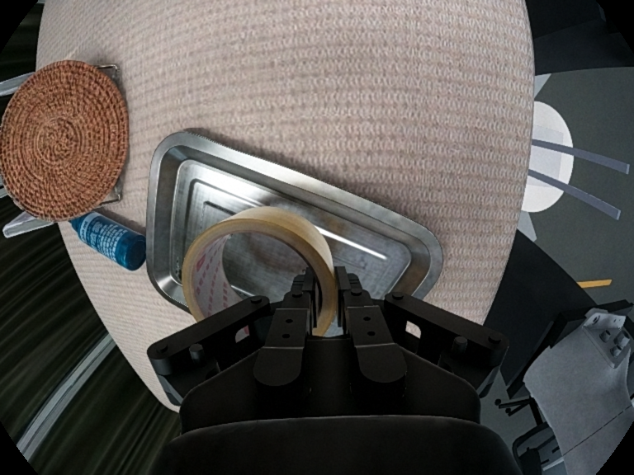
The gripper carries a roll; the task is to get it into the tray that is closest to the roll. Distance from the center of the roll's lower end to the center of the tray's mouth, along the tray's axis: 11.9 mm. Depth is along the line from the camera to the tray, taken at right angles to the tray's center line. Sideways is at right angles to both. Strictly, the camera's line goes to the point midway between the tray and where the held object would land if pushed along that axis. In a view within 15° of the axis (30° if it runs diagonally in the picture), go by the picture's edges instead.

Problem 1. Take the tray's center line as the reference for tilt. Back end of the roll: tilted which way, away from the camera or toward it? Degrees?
Toward the camera, 13.6°
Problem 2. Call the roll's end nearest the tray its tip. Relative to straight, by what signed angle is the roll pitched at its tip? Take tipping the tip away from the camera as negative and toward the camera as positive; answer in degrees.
-13.6°
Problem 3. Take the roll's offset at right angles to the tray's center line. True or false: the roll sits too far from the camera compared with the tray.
False
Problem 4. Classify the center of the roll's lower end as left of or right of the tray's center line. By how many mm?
0 mm
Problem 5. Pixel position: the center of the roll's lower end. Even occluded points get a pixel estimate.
(270, 266)
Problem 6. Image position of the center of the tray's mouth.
(263, 276)
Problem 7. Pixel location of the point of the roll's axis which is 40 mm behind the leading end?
(258, 288)
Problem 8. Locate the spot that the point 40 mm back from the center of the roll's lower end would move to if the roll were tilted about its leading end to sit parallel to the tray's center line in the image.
(251, 299)
